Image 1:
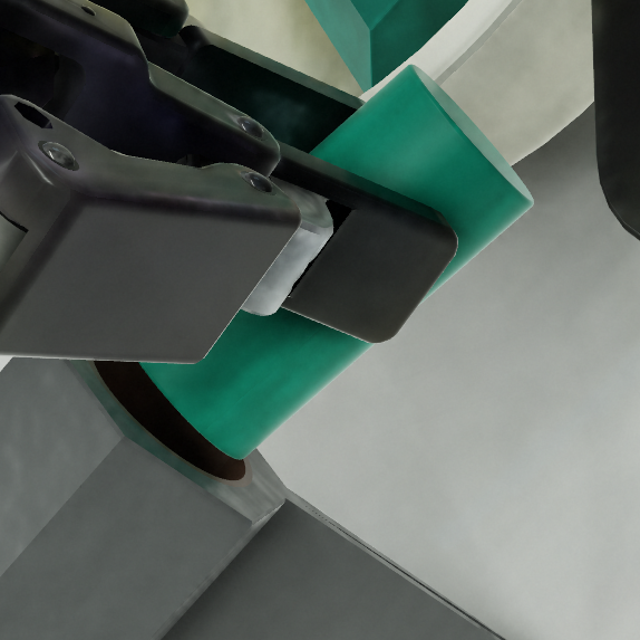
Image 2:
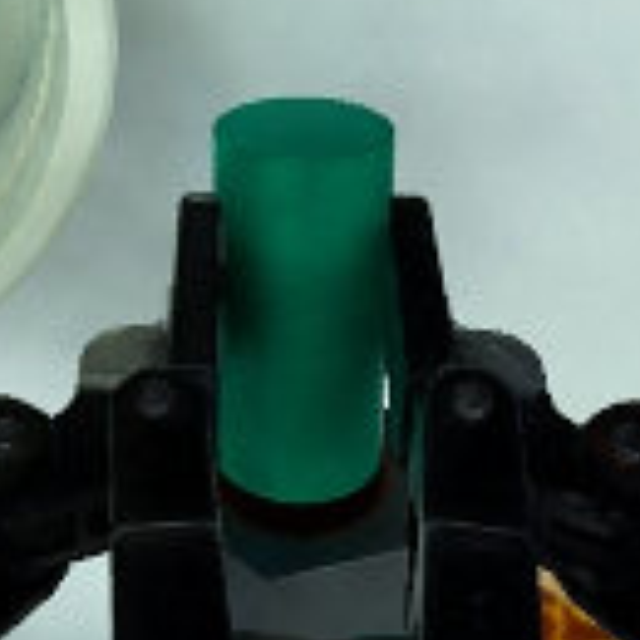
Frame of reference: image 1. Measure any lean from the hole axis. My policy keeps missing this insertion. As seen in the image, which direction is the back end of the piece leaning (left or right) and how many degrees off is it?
Right, 7 degrees
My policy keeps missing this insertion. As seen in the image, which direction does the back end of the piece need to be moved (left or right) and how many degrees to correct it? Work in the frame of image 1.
Left, 7 degrees
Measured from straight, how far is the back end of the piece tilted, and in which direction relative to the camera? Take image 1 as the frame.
6°, away from the camera
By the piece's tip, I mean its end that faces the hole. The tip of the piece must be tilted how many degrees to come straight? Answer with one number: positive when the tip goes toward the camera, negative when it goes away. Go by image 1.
-6°
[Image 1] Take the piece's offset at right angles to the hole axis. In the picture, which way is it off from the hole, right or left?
left
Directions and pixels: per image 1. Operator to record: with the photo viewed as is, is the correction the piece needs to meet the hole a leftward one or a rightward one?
Rightward
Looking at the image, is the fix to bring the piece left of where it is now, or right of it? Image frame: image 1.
The fix is to bring it right.
